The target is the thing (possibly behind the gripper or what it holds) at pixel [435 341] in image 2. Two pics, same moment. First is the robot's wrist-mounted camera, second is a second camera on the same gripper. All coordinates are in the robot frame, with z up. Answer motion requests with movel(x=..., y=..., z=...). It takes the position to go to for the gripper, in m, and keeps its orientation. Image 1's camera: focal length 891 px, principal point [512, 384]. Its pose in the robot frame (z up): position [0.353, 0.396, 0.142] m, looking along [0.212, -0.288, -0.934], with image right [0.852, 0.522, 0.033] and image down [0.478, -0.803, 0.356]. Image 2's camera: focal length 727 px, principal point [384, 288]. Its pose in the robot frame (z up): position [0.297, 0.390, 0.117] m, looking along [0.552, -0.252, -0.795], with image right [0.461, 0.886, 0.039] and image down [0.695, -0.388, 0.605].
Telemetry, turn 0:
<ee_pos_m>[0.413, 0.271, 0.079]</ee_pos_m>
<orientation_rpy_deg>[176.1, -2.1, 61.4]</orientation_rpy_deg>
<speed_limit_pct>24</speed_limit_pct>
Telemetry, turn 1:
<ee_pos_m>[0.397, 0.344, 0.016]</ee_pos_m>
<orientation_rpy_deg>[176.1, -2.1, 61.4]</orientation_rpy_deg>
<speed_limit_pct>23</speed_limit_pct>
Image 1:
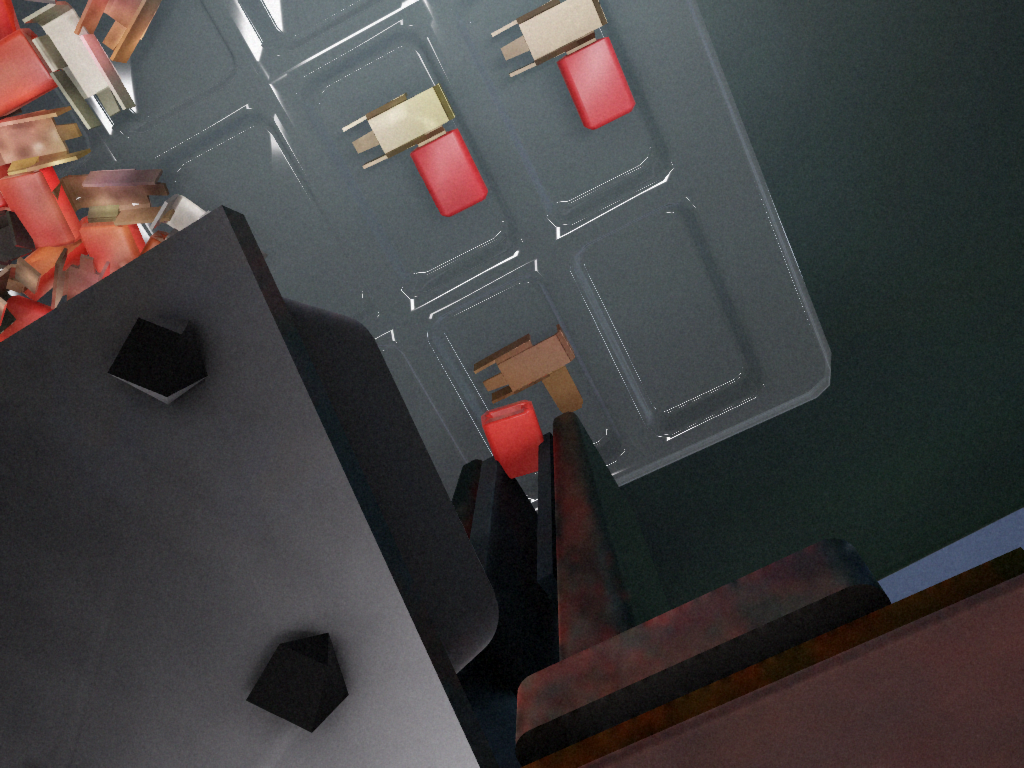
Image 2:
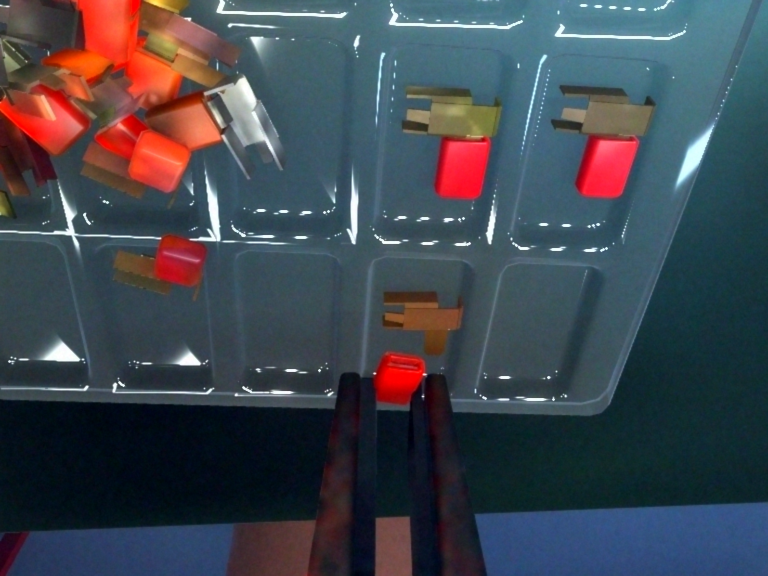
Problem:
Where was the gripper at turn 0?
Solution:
[0.413, 0.271, 0.079]
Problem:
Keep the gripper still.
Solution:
movel(x=0.397, y=0.344, z=0.016)
